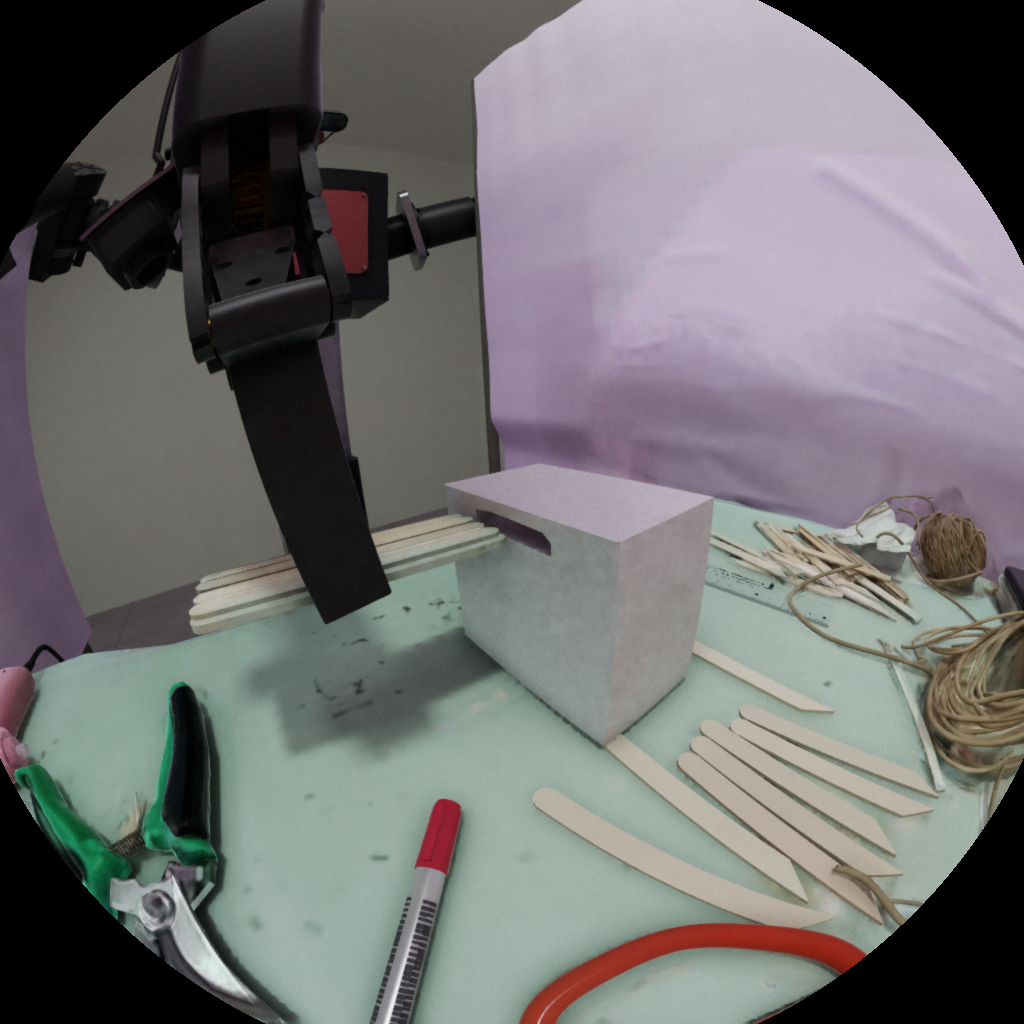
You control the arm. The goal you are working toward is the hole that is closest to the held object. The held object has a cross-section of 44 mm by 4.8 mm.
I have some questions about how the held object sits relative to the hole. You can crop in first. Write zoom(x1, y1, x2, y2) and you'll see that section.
zoom(150, 160, 770, 780)
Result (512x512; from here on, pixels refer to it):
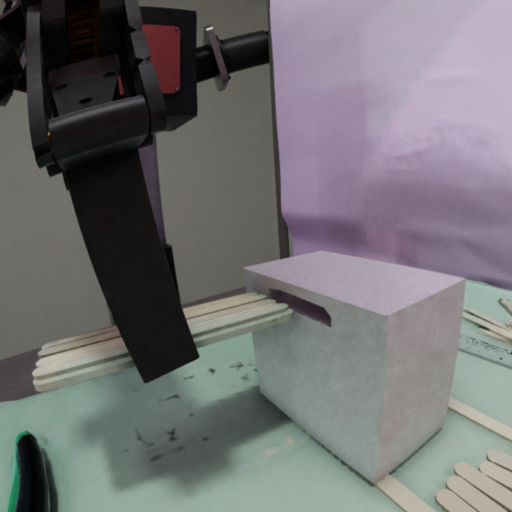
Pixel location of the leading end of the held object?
[272, 302]
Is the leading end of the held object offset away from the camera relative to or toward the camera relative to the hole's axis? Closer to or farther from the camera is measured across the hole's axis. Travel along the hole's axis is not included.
Away
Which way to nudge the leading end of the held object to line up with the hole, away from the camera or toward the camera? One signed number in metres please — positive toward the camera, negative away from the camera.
0.0184
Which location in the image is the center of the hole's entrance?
[296, 304]
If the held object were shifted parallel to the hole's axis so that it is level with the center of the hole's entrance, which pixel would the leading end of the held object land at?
[275, 301]
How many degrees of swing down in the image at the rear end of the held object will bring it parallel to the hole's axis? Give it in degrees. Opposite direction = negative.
1
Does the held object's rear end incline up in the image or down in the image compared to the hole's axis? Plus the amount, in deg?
Up, 1°
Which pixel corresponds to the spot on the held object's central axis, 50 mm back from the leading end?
[176, 328]
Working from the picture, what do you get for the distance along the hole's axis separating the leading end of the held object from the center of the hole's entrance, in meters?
0.0015 m
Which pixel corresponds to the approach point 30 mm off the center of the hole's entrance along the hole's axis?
[237, 323]
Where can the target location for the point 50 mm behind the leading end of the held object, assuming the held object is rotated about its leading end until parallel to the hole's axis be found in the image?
[176, 330]
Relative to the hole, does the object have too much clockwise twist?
No.
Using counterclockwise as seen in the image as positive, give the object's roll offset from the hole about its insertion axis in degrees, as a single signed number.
2
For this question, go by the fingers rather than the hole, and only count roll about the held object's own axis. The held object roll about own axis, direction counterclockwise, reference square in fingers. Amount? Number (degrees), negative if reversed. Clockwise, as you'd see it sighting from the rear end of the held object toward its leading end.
3
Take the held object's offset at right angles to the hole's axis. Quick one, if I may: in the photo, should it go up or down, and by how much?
Down, 4.4 mm
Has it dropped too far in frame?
No
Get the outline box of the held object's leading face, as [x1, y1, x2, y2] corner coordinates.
[253, 292, 296, 315]
